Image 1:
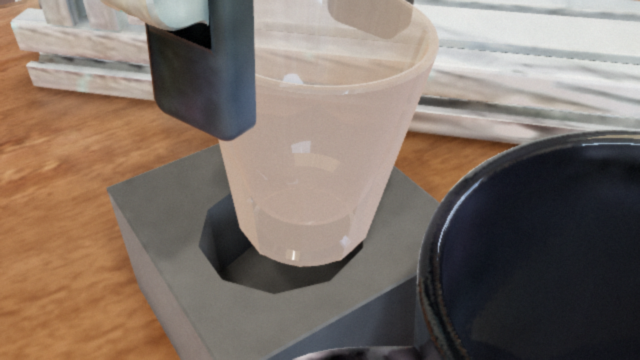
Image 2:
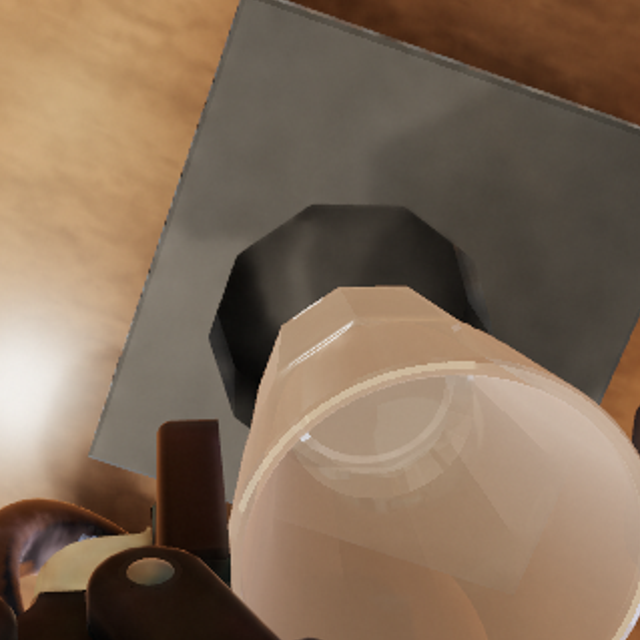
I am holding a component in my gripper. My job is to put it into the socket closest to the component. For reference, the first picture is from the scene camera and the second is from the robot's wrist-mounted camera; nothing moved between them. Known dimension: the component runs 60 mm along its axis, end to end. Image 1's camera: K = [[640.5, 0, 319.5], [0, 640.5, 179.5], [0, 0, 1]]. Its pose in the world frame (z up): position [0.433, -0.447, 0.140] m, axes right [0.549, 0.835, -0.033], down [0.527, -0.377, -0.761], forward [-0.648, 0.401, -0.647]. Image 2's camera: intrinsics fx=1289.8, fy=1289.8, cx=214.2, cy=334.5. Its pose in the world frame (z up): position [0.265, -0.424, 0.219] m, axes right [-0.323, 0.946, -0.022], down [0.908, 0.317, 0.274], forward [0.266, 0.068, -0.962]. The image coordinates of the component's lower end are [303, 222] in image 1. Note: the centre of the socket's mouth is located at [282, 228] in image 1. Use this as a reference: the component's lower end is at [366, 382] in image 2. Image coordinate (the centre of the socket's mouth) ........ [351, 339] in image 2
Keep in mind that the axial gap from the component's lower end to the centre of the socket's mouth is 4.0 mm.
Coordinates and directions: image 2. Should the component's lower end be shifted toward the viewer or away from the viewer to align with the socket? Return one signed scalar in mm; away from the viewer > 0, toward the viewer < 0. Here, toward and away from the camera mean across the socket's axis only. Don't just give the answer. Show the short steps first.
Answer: Image 2: leading end at [366, 382], socket at [351, 339]
Image 1: leading end at [303, 222], socket at [282, 228]
Let g be the gap along the axis, d the offset away from image 2's camera, and s the offset to the right in image 2
s ≈ 0.4 mm
In image 2 it looks 7.5 mm out along the axis: 0.29 g + 0.96 d = 7.5
In image 1 it looks 1.0 mm out along the axis: 0.71 g - 0.32 d + 0.62 s = 1.0
Solving: g = 4.0 mm, d = 6.6 mm
=> -6.6
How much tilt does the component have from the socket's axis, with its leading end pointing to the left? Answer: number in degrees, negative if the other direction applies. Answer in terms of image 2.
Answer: 3
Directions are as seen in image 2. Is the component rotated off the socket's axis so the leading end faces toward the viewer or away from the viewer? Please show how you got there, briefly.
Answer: If it were straight, the component would be seen about 19° from end-on
It's seen about 24° from end-on
Its back end leans 24 - 19 = 5° away from the viewer, so its leading end points toward the viewer
=> Toward
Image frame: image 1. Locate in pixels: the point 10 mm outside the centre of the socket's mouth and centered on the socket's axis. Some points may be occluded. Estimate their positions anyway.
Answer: [280, 202]
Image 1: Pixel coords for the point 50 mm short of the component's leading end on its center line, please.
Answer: [314, 63]
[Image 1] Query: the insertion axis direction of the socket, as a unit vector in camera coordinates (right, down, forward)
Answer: [0.03, 0.76, 0.65]
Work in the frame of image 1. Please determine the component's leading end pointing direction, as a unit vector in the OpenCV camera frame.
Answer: [-0.07, 0.77, 0.64]
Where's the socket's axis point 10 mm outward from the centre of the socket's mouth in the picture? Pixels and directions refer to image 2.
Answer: [356, 357]
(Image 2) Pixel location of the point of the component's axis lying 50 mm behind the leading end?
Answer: [427, 527]
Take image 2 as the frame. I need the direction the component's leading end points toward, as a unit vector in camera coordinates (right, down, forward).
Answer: [-0.05, -0.34, 0.94]
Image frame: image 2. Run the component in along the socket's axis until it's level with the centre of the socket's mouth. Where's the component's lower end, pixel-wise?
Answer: [364, 375]
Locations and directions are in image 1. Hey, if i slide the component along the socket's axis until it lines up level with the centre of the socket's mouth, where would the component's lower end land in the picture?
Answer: [304, 232]
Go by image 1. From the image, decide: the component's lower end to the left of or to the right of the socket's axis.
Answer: Right
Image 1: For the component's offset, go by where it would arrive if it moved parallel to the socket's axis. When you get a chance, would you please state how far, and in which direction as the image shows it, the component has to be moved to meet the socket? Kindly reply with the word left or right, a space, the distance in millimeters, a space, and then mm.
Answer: left 6.1 mm
